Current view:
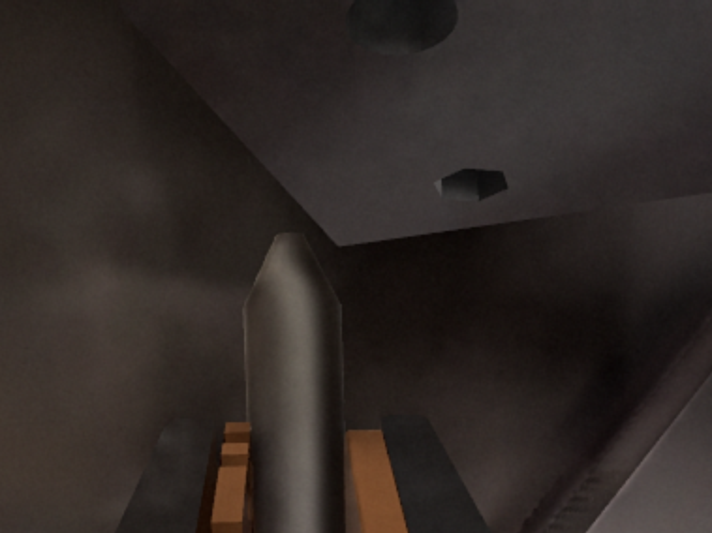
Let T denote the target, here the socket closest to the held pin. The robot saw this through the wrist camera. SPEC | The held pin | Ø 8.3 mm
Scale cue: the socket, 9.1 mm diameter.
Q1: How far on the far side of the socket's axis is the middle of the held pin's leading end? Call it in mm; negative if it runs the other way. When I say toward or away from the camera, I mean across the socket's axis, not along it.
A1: 5.7

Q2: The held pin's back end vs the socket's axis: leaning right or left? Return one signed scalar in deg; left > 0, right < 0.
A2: -1

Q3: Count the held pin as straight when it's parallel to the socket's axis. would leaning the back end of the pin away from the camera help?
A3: no

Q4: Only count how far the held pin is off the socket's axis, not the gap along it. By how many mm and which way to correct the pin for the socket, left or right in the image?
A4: 9.4 mm right

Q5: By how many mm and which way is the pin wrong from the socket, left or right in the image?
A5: 9.4 mm left
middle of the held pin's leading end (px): (289, 235)
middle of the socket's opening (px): (401, 21)
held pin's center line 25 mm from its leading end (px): (299, 525)
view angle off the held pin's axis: 77°
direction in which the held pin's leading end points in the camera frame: [-0.03, -1.00, -0.03]

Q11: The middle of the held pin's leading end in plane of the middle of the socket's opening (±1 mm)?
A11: no
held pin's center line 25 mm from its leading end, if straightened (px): (289, 527)
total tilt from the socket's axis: 10°
